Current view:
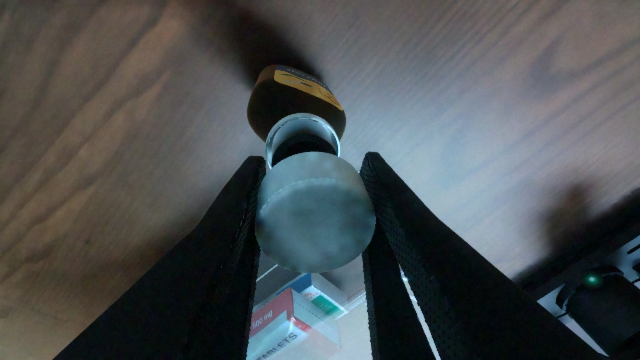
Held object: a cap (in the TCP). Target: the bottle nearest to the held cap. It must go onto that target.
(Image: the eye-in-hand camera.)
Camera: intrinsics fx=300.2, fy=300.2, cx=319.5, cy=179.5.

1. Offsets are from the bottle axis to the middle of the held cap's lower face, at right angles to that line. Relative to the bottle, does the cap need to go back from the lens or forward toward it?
Back from the lens, 2.4 mm.
